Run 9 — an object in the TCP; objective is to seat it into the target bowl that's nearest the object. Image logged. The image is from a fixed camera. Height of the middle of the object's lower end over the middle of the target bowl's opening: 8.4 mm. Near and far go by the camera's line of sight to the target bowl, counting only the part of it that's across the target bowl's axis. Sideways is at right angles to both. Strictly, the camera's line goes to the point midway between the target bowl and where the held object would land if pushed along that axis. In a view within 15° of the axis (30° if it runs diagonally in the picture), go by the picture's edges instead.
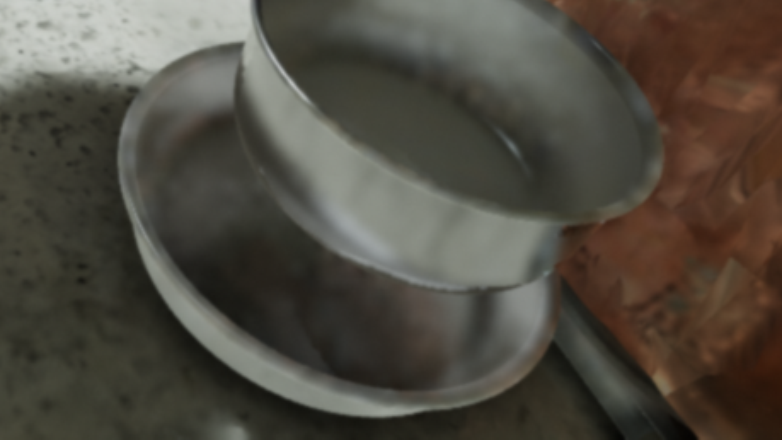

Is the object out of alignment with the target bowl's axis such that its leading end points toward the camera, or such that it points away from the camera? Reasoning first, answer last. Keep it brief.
If it were straight, the object would be seen about 53° from end-on
It's seen about 52° from end-on
Its rear end leans 53 - 52 = 1° toward the camera, so its leading end points away from the camera
=> Away

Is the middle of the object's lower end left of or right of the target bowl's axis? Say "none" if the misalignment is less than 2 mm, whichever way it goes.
Right

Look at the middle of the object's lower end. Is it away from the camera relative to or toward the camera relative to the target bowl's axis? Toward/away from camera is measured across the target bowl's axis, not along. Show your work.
Leading end at (392, 160), target bowl at (346, 184)
Gap along the axis ≈ 8.4 mm
Pushed straight in, it lands at (380, 179)
Its miss has a component of 21.6 px away from the camera
Scale that way ≈ 2.14 px/mm
Offset = 21.6 / 2.14 = 10.1 mm
=> Away

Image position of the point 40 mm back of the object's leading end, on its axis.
(453, 56)

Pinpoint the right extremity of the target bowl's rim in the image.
(549, 307)

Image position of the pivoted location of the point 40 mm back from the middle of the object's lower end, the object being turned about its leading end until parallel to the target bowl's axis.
(455, 55)
